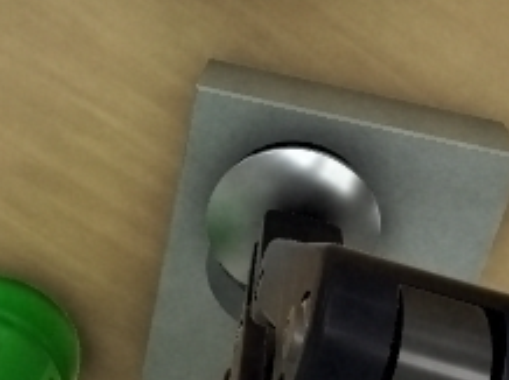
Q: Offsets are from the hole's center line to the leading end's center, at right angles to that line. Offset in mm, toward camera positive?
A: 24.2 mm
